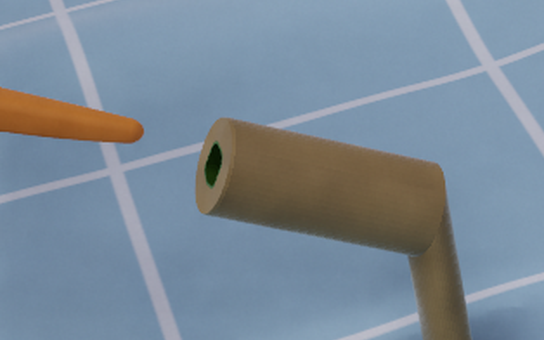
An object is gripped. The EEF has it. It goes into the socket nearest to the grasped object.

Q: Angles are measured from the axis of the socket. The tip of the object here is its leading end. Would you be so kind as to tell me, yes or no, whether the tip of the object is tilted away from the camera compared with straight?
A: No
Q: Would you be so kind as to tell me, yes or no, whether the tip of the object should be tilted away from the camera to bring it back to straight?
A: Yes
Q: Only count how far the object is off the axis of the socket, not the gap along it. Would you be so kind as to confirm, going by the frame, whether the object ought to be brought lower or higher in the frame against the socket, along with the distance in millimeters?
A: Lower, 3 mm
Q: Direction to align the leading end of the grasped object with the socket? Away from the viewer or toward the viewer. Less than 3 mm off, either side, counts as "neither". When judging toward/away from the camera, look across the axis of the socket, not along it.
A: neither
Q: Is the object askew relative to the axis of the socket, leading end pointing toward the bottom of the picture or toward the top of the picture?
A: up
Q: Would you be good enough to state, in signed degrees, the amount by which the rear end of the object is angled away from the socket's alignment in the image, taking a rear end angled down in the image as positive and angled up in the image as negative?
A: +2°
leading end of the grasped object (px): (143, 133)
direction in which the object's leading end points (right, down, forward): [0.95, 0.18, 0.25]
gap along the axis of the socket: 12 mm
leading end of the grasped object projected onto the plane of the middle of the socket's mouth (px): (216, 149)
